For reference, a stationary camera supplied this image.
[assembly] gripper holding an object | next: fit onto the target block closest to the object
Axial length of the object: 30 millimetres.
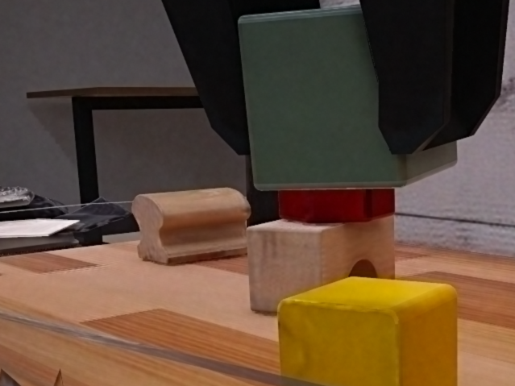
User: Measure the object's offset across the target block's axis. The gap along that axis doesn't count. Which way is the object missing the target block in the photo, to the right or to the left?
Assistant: It's missing it to the left.
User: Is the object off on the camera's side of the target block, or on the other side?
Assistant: the camera's side
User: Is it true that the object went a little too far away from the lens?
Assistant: No
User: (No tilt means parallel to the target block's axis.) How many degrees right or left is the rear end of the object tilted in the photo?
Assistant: 2° left.
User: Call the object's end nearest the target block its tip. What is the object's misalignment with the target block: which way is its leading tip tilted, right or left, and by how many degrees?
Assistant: Right, 2 degrees
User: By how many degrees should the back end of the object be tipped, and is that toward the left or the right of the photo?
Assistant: 2°, toward the right.
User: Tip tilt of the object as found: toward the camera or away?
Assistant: As found, the tip is tilted 3° away from the camera.
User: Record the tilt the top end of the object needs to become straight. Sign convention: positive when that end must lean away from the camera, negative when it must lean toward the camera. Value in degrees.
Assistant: 3°
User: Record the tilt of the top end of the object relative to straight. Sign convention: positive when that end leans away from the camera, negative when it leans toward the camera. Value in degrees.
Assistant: -3°
